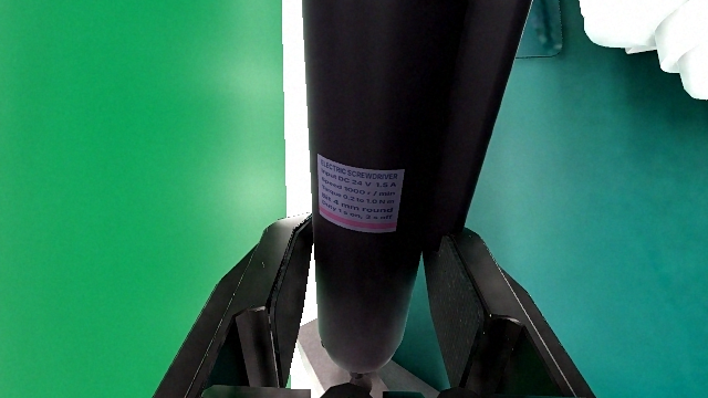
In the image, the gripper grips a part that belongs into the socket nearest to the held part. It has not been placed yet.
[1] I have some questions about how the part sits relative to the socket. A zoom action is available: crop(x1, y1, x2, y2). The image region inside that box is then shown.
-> crop(310, 278, 430, 398)
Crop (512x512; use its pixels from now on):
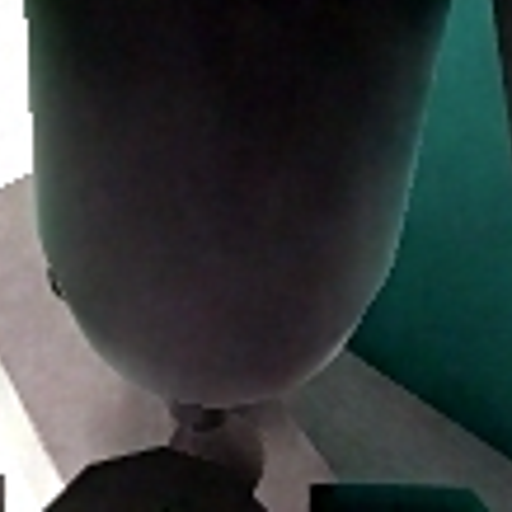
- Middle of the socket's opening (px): (214, 459)
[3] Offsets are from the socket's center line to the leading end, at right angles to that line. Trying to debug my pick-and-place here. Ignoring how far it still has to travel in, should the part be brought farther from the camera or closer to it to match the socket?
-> Closer
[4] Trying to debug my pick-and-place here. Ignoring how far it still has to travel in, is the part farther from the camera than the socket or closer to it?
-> Farther
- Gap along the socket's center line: 1.3 mm
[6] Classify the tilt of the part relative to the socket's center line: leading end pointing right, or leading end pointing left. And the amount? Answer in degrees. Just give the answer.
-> Left, 8 deg
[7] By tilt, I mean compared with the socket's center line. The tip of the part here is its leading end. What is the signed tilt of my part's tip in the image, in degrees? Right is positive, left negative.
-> -8°
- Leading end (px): (201, 392)
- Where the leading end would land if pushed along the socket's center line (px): (202, 400)
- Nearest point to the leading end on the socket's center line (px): (213, 451)
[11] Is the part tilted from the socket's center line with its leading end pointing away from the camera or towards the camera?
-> Away
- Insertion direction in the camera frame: [0.12, 0.89, 0.44]
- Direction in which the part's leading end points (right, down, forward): [-0.04, 0.83, 0.56]
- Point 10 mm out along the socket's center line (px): (203, 397)
